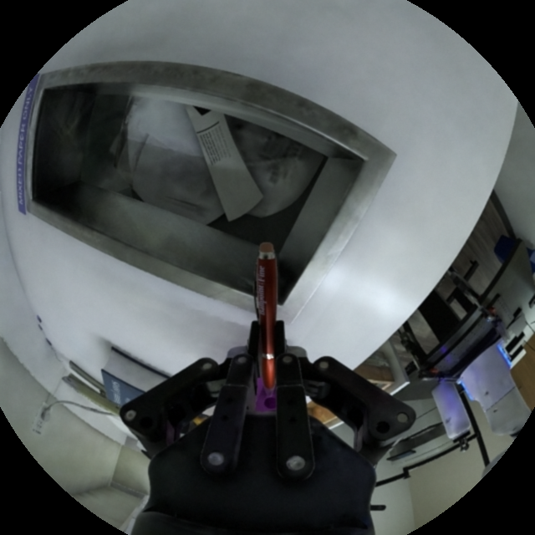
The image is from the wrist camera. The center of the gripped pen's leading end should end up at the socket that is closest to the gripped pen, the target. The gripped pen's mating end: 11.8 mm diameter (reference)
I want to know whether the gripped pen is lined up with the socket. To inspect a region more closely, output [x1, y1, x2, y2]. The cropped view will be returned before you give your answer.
[240, 350, 340, 450]
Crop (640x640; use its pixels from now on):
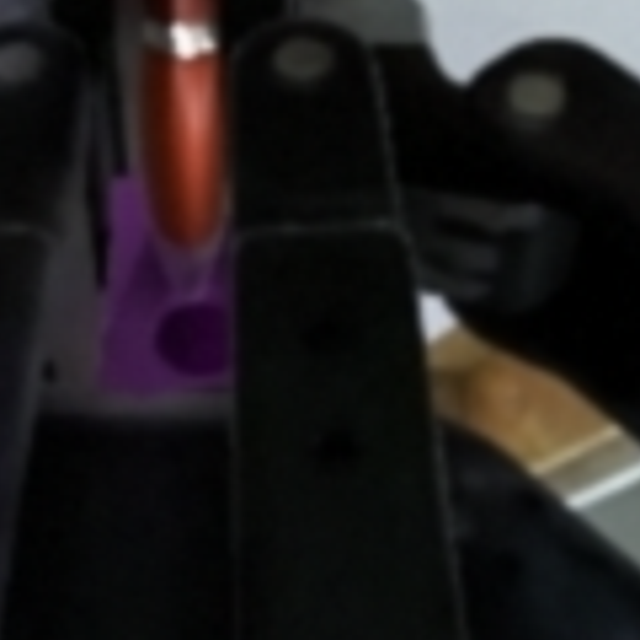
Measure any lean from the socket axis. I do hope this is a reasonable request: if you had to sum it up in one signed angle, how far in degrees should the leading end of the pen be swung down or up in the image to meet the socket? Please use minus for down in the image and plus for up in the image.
+28°
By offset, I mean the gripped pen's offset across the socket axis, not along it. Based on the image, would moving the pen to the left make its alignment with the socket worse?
Yes
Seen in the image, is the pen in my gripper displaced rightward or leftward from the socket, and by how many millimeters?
Leftward, 1.8 mm
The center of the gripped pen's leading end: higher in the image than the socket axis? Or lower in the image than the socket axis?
Higher
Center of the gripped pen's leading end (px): (188,285)
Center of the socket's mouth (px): (201,329)
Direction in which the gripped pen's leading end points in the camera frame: [0.01, 0.95, 0.32]
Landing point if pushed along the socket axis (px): (188,288)
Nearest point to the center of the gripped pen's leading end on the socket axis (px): (201,327)
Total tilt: 28°
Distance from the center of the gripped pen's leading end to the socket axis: 6.5 mm
